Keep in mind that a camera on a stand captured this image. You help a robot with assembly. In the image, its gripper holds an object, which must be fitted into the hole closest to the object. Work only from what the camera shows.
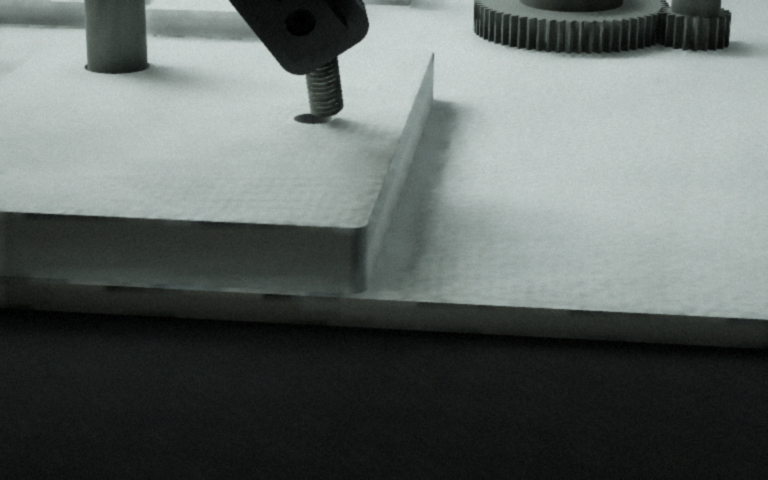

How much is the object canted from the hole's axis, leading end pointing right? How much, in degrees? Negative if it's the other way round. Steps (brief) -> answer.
Leading end at (327, 108)
10 mm back along its center line: (322, 71)
If it were straight, that would be at (326, 66)
The difference has a component of 4.9 px left
At about 4.34 px/mm, that's 4.9 / 4.34 = 1.1 mm
Its back end leans asin(1.1 / 10) = 6° that way, so its leading end points right
Final answer: 6

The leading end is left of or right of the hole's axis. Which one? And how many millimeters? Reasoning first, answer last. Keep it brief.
Leading end at (327, 108), hole at (313, 118)
Gap along the axis ≈ 2.6 mm
Pushed straight in, it lands at (327, 119)
Its miss has a component of 13.5 px right
Scale that way ≈ 4.28 px/mm
Offset = 13.5 / 4.28 = 3.2 mm
Final answer: 3.2 mm right

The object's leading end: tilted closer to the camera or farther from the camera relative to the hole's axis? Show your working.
Leading end at (327, 108)
10 mm back along its center line: (322, 71)
If it were straight, that would be at (326, 66)
The difference has a component of 2.7 px closer to the camera
At about 1.04 px/mm, that's 2.7 / 1.04 = 2.6 mm
Its back end leans asin(2.6 / 10) = 15° that way, so its leading end points farther from the camera
Final answer: Farther

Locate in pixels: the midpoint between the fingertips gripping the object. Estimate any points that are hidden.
(311, 6)

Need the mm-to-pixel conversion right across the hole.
4.3

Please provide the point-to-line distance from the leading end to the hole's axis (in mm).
3.4
